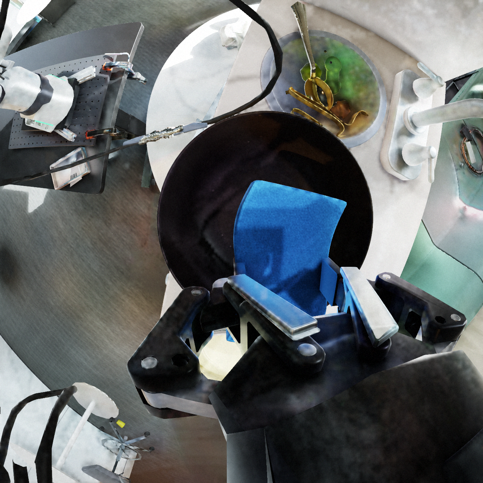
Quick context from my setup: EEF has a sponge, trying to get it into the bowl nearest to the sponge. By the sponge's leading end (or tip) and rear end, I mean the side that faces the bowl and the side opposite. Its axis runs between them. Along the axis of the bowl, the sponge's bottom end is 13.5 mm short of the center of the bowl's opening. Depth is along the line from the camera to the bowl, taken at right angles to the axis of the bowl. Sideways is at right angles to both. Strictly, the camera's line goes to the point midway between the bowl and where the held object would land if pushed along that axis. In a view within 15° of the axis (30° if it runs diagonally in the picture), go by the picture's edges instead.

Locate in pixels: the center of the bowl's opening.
(271, 226)

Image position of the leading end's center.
(279, 267)

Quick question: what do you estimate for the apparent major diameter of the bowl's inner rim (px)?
213 px

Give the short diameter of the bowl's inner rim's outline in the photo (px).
209 px

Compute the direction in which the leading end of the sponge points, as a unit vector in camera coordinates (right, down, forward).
[-0.07, -0.21, 0.98]

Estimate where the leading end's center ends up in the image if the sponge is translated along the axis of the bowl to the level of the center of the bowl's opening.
(276, 262)

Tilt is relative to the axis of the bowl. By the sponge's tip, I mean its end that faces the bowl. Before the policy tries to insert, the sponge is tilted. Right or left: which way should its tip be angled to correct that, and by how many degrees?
Right, 3 degrees

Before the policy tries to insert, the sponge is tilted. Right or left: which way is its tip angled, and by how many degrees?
Left, 3 degrees

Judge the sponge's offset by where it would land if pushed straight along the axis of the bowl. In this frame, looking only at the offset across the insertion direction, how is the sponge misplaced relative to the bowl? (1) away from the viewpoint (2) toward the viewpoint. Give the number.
1

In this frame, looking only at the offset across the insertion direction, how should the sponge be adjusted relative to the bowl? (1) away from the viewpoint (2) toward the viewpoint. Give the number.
2
